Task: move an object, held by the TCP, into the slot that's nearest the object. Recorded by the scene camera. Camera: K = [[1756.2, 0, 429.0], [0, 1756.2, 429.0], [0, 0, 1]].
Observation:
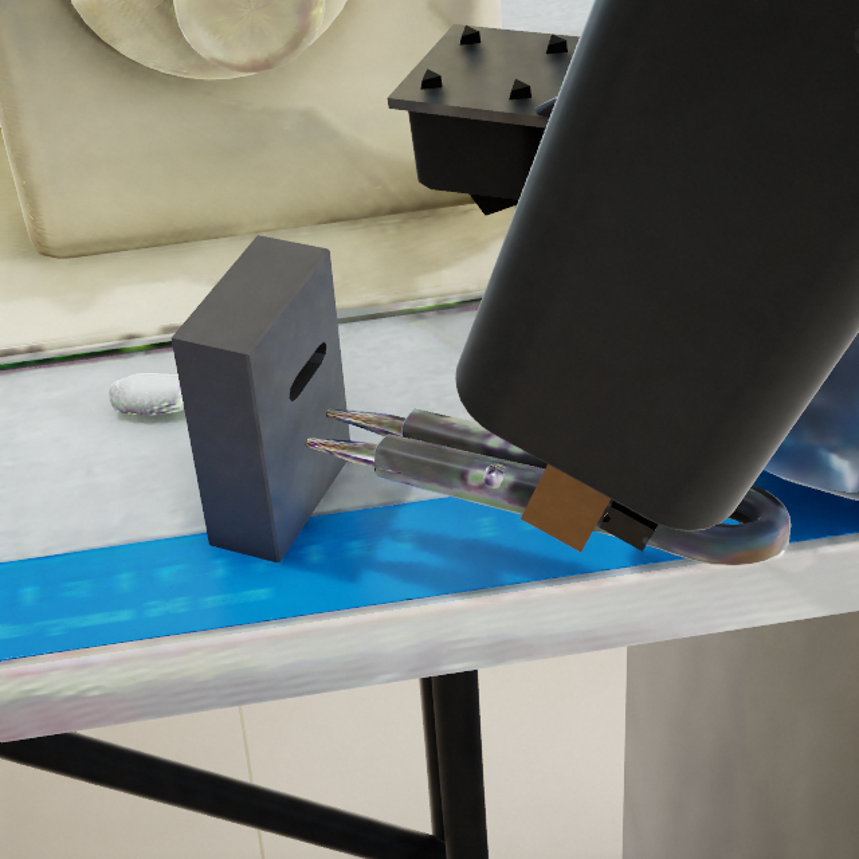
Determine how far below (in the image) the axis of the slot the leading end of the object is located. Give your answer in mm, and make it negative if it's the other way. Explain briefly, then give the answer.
Leading end at (317,426), slot at (308,371)
Gap along the axis ≈ 6.8 mm
Pushed straight in, it lands at (287,419)
Its miss has a component of 51.7 px toward the bottom of the picture
Scale that way ≈ 4.75 px/mm
Offset = 51.7 / 4.75 = 10.9 mm
=> 10.9

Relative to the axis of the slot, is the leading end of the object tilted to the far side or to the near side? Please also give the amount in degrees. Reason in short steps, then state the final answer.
If it were straight, the object would be seen about 68° from end-on
It's seen about 67° from end-on
Its tail end leans 68 - 67 = 1° to the near side, so its leading end points to the far side
=> far side, 1°

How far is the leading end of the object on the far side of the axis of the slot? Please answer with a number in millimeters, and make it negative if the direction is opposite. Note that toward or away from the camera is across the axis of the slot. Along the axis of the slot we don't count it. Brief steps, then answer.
Leading end at (317,426), slot at (308,371)
Gap along the axis ≈ 6.8 mm
Pushed straight in, it lands at (287,419)
Its miss has a component of 9.6 px to the near side
Scale that way ≈ 1.88 px/mm
Offset = 9.6 / 1.88 = 5.1 mm
=> -5.1
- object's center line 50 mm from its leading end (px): (543,480)
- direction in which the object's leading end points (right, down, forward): [-0.92, -0.22, 0.32]
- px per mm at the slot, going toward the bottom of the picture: 4.7
